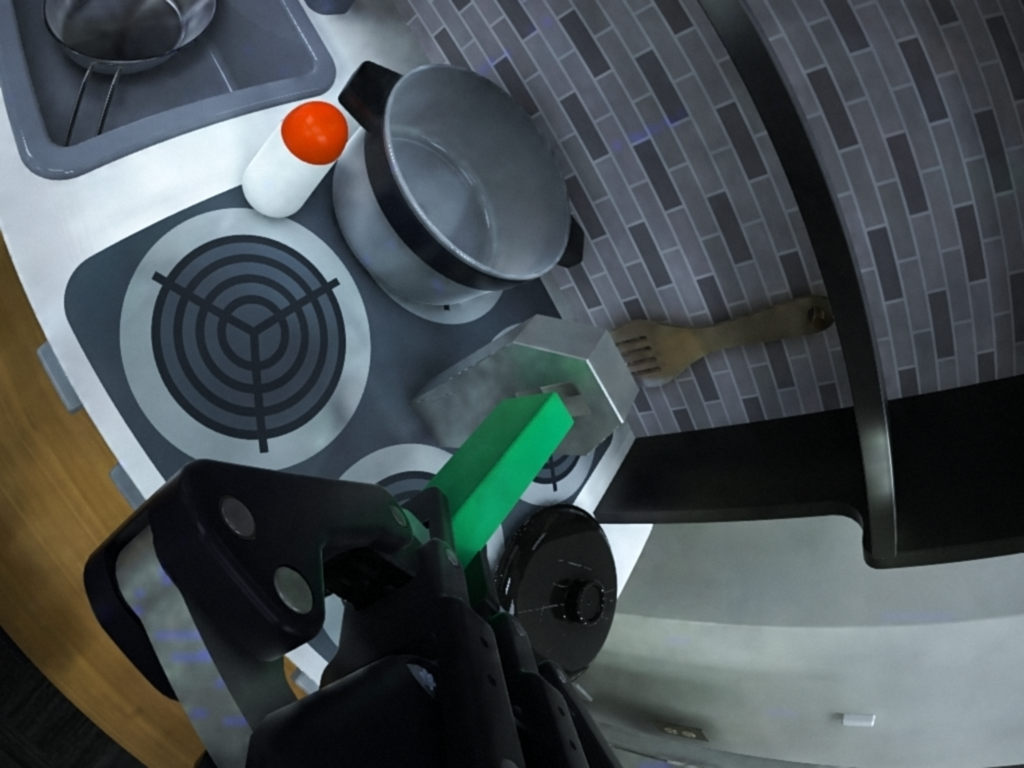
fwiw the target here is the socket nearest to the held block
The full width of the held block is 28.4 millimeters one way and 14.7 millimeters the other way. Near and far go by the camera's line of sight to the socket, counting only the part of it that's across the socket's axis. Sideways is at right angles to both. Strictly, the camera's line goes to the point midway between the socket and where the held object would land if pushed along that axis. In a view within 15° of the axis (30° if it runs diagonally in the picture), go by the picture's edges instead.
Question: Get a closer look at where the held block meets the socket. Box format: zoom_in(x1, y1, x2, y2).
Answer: zoom_in(400, 290, 690, 580)
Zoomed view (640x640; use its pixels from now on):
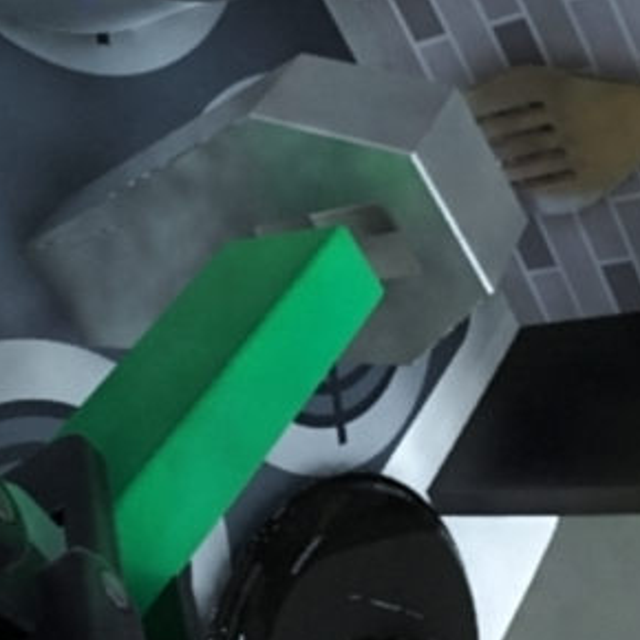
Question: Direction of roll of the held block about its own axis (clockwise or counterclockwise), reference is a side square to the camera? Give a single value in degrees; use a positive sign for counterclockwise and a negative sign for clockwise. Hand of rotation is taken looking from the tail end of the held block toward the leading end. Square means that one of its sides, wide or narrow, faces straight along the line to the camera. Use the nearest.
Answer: -30
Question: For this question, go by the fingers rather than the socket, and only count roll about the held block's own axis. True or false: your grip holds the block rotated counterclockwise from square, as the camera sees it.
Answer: False
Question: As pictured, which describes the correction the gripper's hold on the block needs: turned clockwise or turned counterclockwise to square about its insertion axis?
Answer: It needs to be turned counterclockwise.
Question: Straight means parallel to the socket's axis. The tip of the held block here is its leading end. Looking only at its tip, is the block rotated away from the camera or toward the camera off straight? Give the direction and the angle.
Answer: Toward the camera, 3°
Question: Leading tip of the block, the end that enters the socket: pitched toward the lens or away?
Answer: Toward the lens
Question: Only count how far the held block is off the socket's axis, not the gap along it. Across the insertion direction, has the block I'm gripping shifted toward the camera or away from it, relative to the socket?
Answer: It has shifted toward the camera.
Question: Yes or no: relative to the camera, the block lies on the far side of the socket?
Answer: No
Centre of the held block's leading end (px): [303, 264]
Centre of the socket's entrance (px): [334, 249]
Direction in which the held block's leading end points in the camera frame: [0.53, -0.60, 0.60]
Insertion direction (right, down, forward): [0.47, -0.60, 0.64]
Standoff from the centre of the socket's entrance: 9.7 mm
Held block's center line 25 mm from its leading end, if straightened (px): [231, 368]
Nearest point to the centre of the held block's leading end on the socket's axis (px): [310, 285]
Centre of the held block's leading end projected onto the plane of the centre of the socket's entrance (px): [328, 228]
